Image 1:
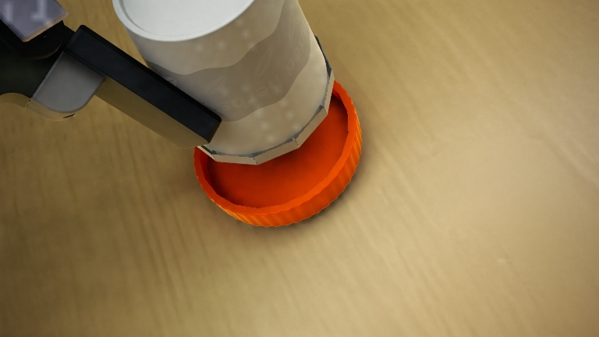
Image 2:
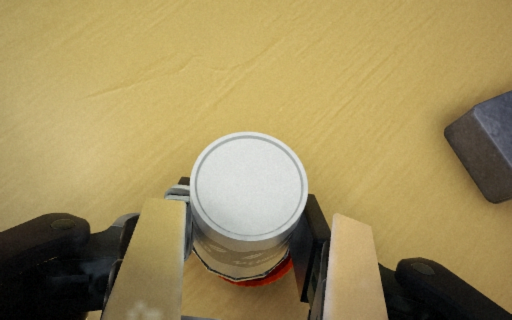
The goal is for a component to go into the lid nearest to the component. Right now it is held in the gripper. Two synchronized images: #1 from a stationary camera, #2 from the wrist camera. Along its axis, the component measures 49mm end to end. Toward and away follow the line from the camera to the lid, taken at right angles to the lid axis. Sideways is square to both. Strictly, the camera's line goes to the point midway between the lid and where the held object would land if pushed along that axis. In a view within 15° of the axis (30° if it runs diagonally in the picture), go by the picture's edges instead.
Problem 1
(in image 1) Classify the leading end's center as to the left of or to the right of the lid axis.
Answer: Right
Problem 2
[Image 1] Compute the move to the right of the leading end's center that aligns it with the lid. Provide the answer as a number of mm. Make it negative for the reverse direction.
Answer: -2.9
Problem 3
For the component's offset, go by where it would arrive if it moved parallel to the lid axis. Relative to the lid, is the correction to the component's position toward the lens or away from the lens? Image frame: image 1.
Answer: Toward the lens
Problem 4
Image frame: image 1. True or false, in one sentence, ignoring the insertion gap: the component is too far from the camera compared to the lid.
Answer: True, it is too far from the camera.
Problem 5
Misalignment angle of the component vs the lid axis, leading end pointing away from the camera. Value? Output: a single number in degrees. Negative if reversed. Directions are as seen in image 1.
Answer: 6
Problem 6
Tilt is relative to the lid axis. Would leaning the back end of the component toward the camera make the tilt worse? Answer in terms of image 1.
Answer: Yes
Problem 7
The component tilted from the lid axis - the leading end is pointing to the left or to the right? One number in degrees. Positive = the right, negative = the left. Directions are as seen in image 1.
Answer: -3
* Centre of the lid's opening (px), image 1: (271, 136)
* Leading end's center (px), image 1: (254, 92)
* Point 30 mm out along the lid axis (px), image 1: (231, 76)
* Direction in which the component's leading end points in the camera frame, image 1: [0.22, 0.43, 0.88]
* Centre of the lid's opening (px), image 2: (250, 229)
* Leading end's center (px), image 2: (241, 226)
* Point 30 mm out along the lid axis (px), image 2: (254, 217)
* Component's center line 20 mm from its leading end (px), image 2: (244, 212)
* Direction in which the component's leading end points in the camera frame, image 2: [-0.09, 0.45, 0.89]
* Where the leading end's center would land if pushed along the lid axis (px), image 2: (240, 232)
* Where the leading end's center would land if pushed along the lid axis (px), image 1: (273, 122)
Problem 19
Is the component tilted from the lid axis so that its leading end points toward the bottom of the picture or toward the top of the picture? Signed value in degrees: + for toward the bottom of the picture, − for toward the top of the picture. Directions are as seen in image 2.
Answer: 7
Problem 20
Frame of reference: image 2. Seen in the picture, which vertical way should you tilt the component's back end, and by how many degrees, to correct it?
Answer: Down, 7°
